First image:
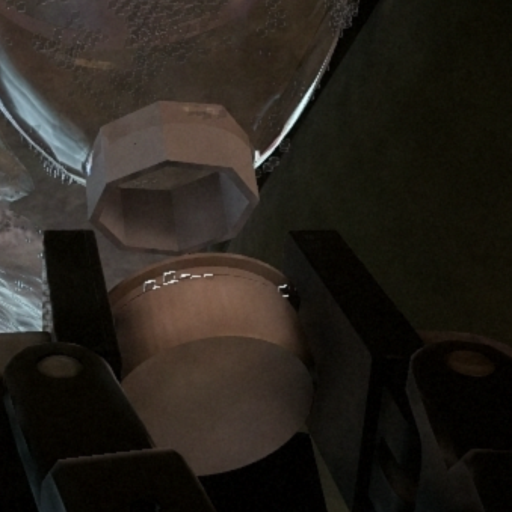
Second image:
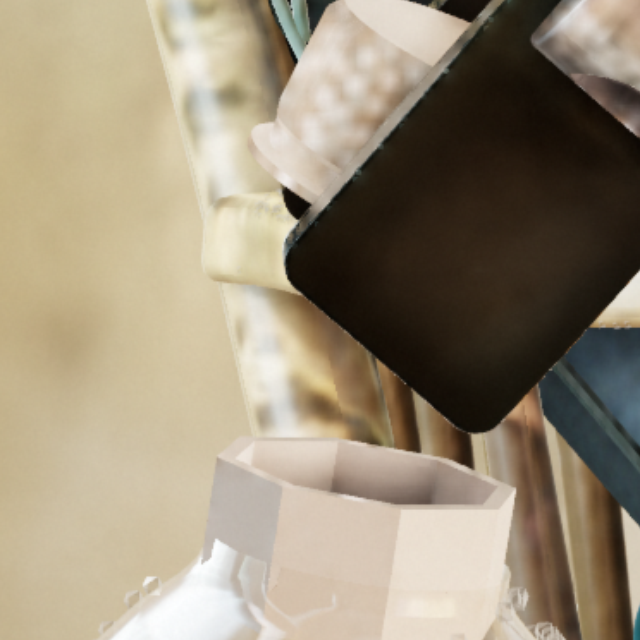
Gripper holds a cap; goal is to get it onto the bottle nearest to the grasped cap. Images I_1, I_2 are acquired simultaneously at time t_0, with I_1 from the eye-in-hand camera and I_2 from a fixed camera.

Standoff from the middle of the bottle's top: 21 mm
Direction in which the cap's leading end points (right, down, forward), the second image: [-0.38, 0.89, 0.24]
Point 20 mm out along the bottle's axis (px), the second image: [403, 232]
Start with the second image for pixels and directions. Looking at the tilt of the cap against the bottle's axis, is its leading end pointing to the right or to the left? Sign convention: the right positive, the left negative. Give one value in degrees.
-15.7
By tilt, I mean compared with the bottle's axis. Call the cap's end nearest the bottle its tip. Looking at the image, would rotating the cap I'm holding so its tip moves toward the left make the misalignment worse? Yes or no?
Yes
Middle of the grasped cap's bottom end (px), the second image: [417, 219]
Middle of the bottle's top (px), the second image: [366, 472]
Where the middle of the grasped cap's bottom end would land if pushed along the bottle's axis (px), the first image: [175, 207]
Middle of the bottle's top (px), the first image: [172, 211]
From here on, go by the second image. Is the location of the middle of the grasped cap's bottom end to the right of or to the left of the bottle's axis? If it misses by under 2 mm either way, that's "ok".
ok
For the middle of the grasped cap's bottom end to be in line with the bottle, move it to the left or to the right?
Left
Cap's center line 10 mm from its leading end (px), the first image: [208, 387]
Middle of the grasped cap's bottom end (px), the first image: [191, 333]
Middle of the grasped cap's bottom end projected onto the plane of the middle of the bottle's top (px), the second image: [377, 474]
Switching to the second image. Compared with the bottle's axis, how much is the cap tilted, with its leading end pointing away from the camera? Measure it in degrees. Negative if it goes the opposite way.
3.1
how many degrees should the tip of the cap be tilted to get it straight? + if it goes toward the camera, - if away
+3.1°
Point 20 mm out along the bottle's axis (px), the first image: [187, 328]
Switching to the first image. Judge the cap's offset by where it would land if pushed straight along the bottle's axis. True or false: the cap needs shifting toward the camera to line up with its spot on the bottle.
False
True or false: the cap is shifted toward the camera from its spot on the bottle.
True
